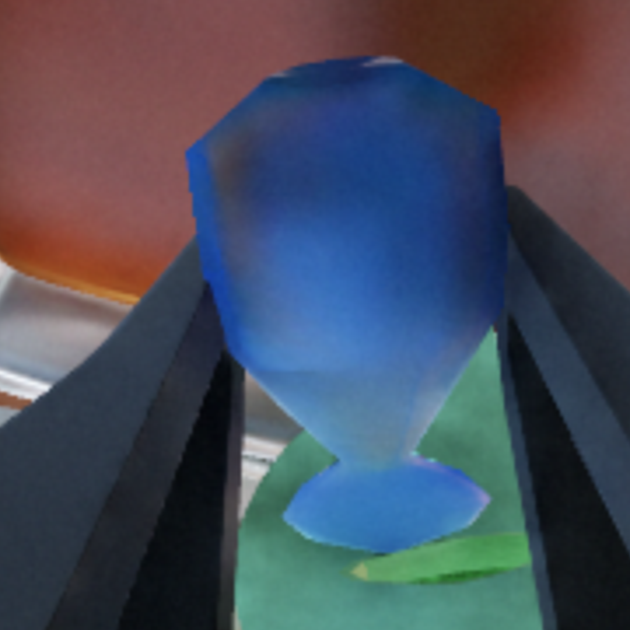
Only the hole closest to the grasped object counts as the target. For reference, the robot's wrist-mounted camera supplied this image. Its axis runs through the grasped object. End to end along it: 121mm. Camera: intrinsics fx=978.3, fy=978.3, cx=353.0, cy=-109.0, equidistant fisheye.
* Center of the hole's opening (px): (459, 560)
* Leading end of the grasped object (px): (391, 544)
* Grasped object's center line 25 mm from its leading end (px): (386, 501)
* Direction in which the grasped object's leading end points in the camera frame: [0.06, 0.82, 0.57]
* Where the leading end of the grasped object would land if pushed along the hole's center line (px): (391, 546)
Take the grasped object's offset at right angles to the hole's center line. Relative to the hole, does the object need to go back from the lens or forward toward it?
Forward toward the lens, 3.4 mm.
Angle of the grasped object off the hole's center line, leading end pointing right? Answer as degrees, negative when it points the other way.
0
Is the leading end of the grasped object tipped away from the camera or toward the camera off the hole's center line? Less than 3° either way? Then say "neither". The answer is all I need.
neither
